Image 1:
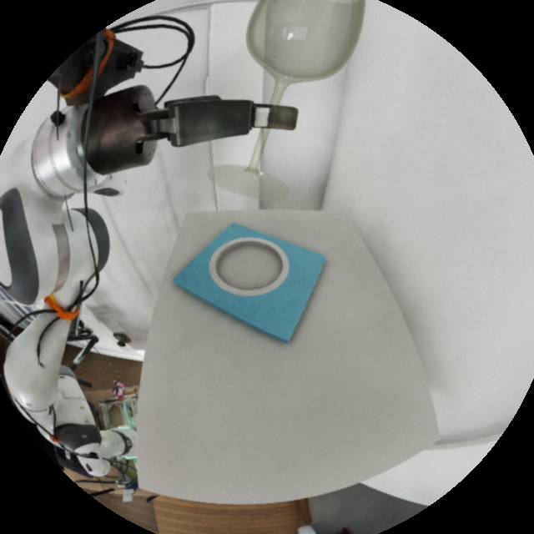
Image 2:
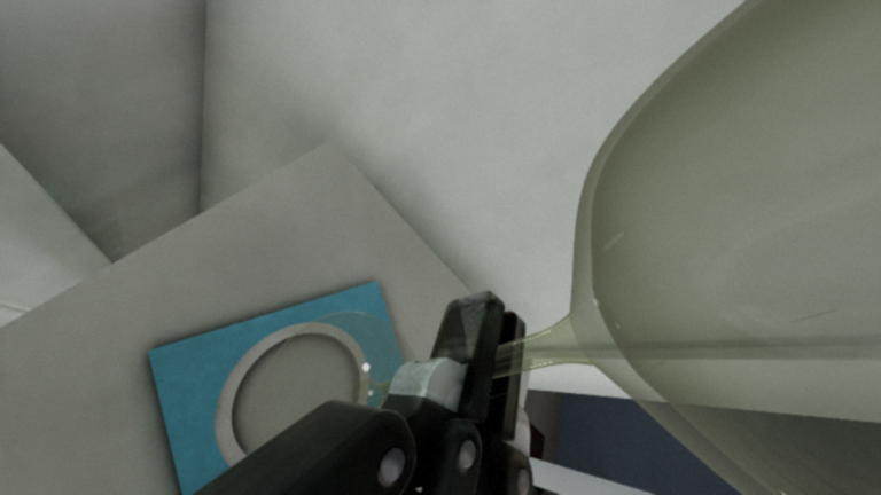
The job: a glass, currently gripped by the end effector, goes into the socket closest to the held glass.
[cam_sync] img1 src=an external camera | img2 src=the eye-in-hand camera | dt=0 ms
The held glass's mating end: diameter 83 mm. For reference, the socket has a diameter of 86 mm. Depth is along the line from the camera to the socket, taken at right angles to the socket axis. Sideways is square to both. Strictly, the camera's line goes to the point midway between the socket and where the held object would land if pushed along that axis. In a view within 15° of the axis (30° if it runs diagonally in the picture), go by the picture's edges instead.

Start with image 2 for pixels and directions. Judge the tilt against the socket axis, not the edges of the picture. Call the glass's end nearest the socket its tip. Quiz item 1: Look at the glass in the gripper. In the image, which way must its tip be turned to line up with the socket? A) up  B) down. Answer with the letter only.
A

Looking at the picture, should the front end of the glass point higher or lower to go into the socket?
higher

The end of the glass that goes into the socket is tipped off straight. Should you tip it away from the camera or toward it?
away

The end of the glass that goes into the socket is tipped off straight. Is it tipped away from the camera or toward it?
toward

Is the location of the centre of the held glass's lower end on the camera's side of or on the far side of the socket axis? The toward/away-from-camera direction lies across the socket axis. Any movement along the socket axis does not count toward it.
Camera's side
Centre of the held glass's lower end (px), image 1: (249, 180)
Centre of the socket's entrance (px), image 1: (249, 262)
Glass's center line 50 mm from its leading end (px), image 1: (264, 133)
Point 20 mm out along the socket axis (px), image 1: (248, 251)
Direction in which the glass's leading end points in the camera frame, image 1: [-0.30, 0.68, 0.67]
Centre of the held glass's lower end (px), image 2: (356, 401)
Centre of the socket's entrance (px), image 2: (305, 393)
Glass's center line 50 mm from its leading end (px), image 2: (435, 379)
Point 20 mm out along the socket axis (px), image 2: (314, 396)
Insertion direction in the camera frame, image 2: [-0.66, 0.29, 0.70]
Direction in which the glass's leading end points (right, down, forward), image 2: [-0.72, 0.46, 0.51]
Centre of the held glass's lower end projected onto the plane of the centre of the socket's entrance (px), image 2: (293, 384)
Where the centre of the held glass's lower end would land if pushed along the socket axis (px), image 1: (249, 256)
